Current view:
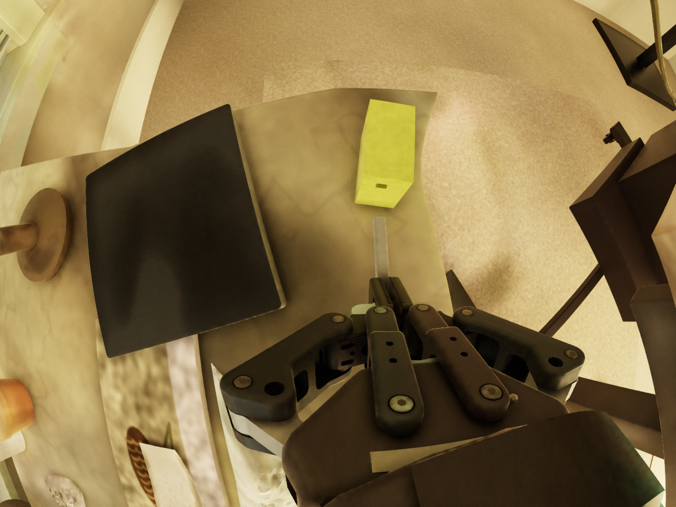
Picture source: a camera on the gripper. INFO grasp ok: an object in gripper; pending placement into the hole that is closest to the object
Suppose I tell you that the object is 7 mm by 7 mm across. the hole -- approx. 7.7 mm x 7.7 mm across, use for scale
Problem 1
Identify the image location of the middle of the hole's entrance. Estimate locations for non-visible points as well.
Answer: [381, 186]
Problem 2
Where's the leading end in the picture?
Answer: [378, 218]
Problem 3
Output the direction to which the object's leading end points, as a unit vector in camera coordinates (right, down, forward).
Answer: [-0.01, -0.95, 0.30]
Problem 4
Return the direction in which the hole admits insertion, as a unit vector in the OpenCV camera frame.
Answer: [0.11, -0.98, 0.13]
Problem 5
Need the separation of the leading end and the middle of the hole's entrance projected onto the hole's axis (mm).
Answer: 23
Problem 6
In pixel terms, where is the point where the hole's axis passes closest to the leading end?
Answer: [378, 220]
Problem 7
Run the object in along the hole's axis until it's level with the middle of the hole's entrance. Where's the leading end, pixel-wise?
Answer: [381, 183]
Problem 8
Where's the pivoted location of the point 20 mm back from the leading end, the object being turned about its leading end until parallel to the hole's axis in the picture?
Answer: [375, 251]
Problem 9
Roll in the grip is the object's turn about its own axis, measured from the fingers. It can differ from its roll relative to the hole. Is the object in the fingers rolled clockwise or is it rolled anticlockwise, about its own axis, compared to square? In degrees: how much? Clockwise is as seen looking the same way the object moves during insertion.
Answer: Hard to tell from this view: probably between 15.0° clockwise and 26.0° anticlockwise. A closer look or another angle would help.
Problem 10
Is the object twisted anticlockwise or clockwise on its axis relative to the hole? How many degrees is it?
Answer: Unclear from this view: somewhere between 31.0° clockwise and 10.0° anticlockwise. I'd look again from closer, or from another side.
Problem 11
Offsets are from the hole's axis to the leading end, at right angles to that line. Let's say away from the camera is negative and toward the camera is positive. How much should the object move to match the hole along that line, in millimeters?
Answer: -4 mm
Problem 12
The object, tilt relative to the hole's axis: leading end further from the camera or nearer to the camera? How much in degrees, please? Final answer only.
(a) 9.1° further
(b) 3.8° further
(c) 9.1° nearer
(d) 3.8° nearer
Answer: a
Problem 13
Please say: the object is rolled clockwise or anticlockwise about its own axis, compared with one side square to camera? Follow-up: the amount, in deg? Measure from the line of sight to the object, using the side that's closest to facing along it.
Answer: Hard to tell from this view: somewhere between 29.0° clockwise and 12.0° anticlockwise. I'd look again from closer, or from another side.
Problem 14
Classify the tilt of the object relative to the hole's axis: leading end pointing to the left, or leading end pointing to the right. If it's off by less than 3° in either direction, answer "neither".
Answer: Left
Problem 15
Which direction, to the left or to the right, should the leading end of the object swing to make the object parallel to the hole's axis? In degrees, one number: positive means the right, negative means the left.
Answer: 8.0
